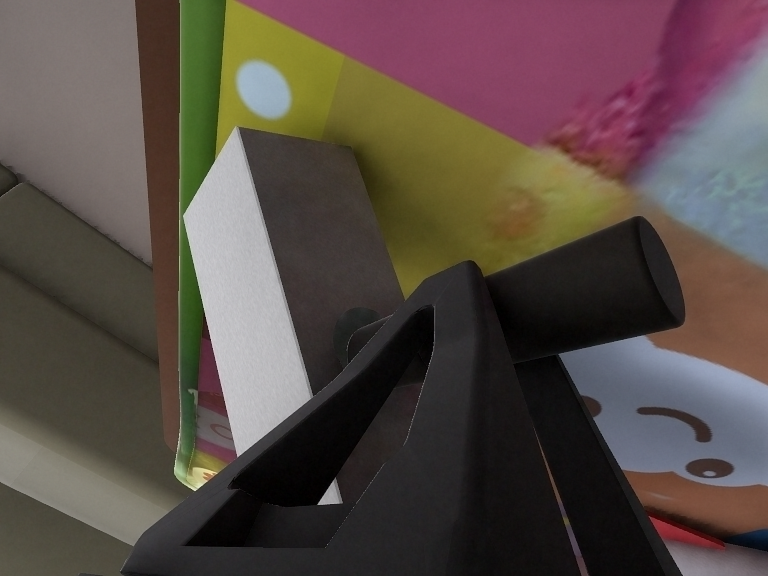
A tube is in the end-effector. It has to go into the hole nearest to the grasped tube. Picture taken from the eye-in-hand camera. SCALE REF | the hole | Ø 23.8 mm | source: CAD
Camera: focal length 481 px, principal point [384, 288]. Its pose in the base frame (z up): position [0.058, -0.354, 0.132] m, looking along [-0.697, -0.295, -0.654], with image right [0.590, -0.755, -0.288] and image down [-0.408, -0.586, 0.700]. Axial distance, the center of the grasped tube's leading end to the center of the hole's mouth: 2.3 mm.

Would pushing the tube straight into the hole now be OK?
No. Tilt the tube's rear end 8 deg toward the top of the picture and 5 deg nearer to the camera, pivoting on its leading end. Shift the tube 3 mm toward the top of the picture and 4 mm further from the camera. Then guide it straight in.

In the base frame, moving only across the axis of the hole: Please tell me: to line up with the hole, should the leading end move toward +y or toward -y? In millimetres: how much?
+y, 1 mm

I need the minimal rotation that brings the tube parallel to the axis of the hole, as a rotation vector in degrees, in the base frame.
[0, 0, 9]

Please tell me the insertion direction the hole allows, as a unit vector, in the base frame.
[-1.00, 0.00, 0.00]

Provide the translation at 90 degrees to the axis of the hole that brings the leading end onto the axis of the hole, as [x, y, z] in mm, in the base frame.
[0.0, 0.7, -5.1]
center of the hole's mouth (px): [369, 346]
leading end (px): [370, 359]
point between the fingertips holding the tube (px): [482, 301]
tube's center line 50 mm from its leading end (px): [534, 308]
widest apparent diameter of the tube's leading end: 66 px
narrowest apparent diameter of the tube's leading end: 46 px
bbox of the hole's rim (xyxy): [333, 307, 402, 387]
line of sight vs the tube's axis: 45 deg
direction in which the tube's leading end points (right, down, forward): [-0.70, 0.31, 0.65]
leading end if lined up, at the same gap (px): [374, 343]
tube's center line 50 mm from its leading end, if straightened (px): [511, 283]
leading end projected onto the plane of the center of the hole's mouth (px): [365, 361]
